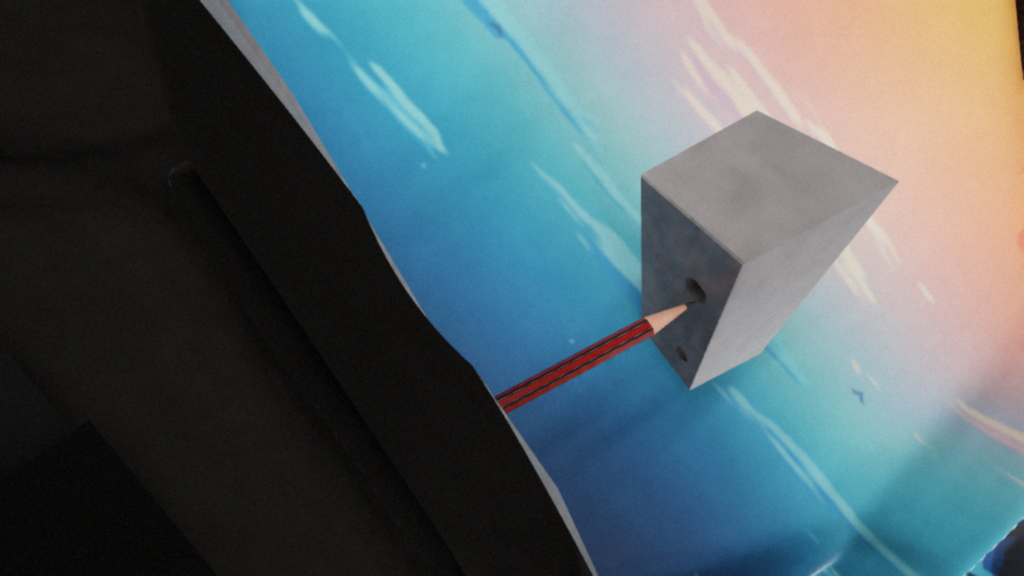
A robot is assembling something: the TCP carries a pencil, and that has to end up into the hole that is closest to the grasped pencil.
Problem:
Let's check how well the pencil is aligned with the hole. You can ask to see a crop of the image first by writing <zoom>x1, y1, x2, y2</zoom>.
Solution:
<zoom>590, 230, 730, 370</zoom>
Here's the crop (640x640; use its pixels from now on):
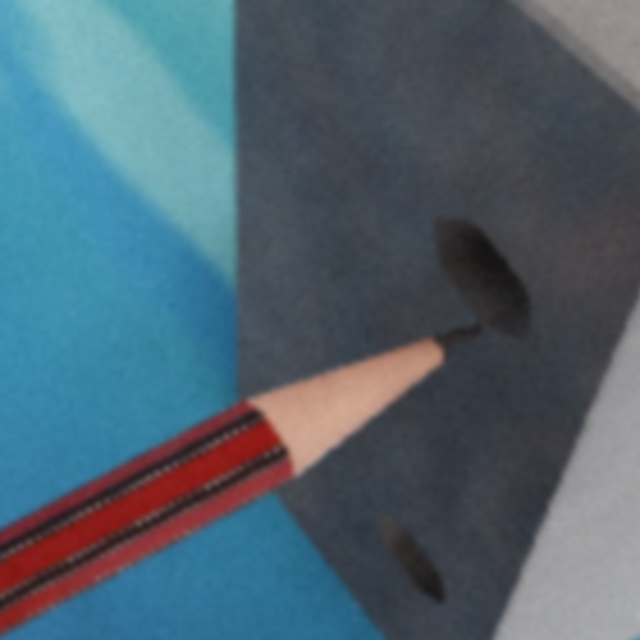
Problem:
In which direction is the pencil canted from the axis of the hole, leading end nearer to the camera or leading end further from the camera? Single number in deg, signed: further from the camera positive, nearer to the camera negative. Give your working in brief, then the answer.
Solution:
If it were straight, the pencil would be seen about 68° from end-on
It's seen about 68° from end-on
Its back end leans 68 - 68 = 0°
Answer: 0
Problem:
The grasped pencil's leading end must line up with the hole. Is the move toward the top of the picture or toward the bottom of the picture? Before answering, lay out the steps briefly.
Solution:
Leading end at (482, 324), hole at (481, 277)
Gap along the axis ≈ 1.1 mm
Pushed straight in, it lands at (494, 318)
Its miss has a component of 42.6 px toward the bottom of the picture
Scale that way ≈ 13.41 px/mm
Offset = 42.6 / 13.41 = 3.2 mm
Answer: up
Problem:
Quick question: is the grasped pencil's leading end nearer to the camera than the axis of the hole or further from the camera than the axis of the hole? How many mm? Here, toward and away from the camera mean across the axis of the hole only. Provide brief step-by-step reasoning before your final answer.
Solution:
Leading end at (482, 324), hole at (481, 277)
Gap along the axis ≈ 1.1 mm
Pushed straight in, it lands at (494, 318)
Its miss has a component of 12.9 px further from the camera
Scale that way ≈ 5.36 px/mm
Offset = 12.9 / 5.36 = 2.4 mm
Answer: further, 2.4 mm
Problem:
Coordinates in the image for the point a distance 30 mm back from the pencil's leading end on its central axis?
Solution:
(143, 505)
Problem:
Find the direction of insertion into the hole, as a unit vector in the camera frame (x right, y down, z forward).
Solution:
[0.88, -0.48, -0.04]
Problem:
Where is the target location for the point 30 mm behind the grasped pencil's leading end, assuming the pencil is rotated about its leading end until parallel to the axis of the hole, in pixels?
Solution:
(143, 506)
